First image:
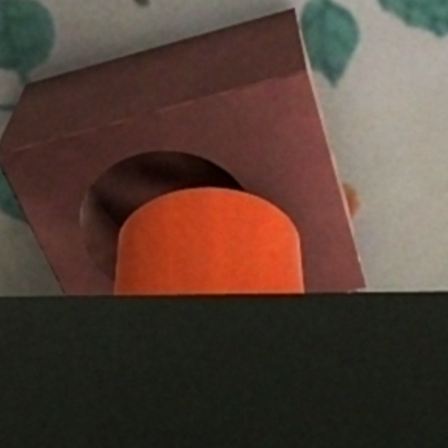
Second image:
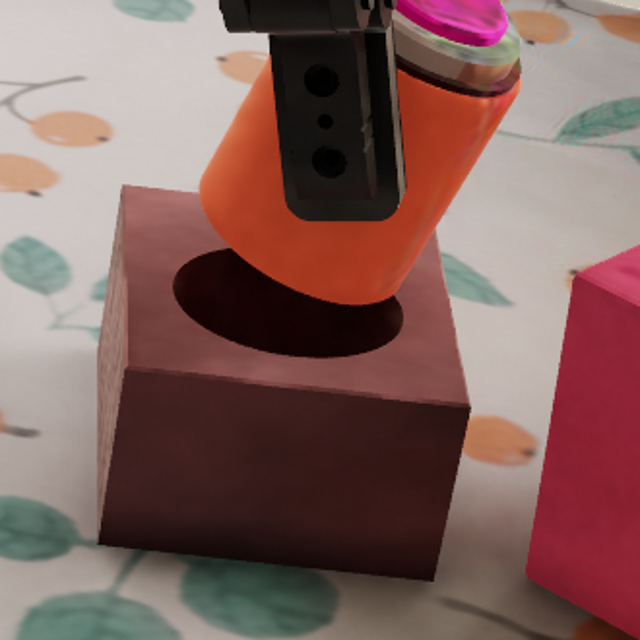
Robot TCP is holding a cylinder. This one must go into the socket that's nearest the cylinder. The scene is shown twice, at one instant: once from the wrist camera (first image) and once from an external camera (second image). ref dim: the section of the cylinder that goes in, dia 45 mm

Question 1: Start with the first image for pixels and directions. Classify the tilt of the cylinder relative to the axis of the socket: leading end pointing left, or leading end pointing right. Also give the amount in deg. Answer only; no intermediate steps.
2 degrees left

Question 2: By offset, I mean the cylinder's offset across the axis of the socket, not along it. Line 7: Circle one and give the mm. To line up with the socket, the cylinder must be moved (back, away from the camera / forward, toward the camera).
Back, away from the camera, 2.8 mm

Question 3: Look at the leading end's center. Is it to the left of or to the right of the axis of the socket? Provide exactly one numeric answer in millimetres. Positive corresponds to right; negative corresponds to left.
10.3

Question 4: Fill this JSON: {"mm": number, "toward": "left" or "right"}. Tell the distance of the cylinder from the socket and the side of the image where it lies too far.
{"mm": 10.3, "toward": "right"}

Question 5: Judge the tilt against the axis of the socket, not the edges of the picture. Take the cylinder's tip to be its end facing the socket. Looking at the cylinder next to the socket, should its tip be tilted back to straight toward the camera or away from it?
Its tip should be tilted back away from the camera.

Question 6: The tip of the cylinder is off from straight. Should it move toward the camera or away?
away
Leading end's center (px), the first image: (209, 243)
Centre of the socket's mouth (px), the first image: (168, 229)
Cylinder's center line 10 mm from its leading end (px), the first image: (209, 278)
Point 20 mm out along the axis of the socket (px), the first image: (164, 278)
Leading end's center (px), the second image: (297, 235)
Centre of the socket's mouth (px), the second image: (288, 300)
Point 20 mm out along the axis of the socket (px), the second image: (304, 210)
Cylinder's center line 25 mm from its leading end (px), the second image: (355, 137)
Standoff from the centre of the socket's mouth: 9.1 mm
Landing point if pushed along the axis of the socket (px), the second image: (290, 275)
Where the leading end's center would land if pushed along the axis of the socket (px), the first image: (210, 222)
